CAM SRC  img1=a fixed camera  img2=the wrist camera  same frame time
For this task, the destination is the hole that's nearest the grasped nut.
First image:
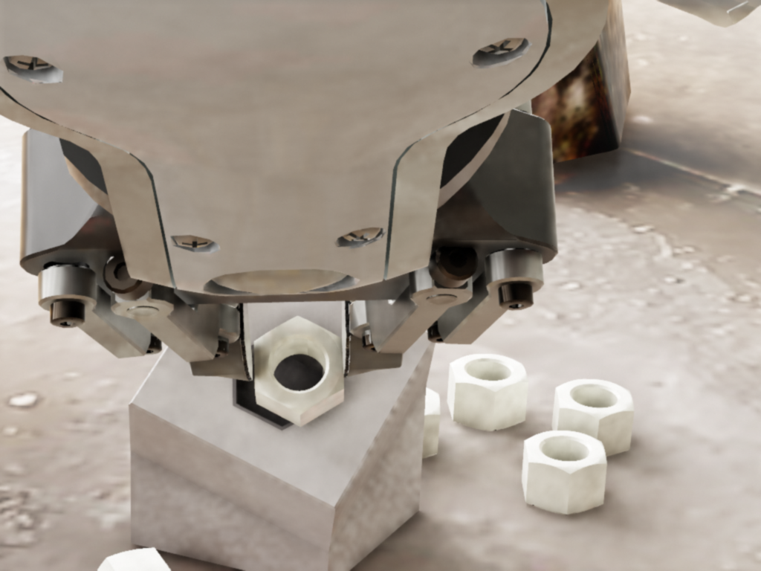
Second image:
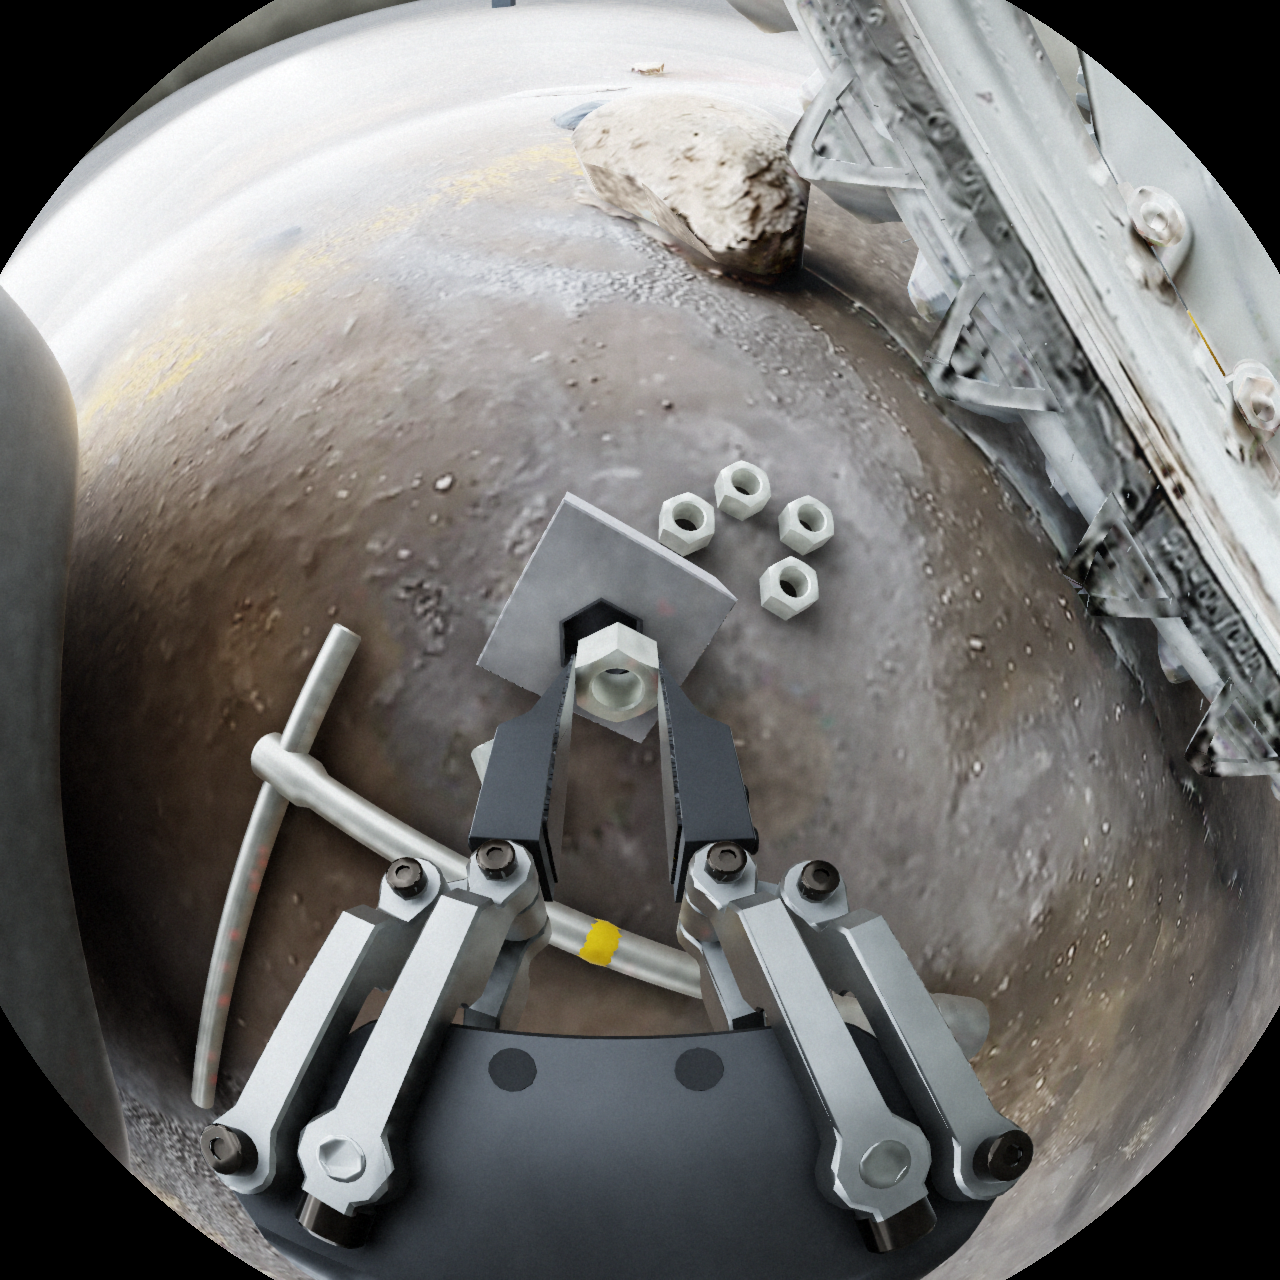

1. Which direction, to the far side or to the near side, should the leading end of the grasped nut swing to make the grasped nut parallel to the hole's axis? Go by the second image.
Far side
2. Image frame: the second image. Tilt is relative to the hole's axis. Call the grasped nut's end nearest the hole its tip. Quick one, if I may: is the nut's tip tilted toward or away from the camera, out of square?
Toward
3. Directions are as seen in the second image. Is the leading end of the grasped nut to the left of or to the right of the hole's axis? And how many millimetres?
Right, 3.8 mm
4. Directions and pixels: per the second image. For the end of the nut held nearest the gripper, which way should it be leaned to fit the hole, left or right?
right
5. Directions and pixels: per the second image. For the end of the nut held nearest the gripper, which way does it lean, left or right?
left
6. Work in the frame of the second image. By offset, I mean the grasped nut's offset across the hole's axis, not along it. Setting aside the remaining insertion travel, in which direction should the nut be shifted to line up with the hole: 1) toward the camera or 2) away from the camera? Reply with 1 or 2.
1
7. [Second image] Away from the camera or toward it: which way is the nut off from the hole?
away
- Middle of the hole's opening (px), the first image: [280, 380]
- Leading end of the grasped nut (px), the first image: [299, 379]
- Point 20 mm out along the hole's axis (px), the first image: [284, 338]
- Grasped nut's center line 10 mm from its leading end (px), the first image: [299, 368]
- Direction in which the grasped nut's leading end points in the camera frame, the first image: [-0.02, 0.29, 0.96]
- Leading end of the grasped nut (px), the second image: [617, 656]
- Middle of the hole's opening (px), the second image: [601, 643]
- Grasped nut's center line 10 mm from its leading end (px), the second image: [617, 679]
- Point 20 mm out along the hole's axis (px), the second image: [604, 675]
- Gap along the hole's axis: 4.1 mm
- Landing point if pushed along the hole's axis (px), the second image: [616, 650]
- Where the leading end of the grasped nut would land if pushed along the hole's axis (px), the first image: [298, 387]
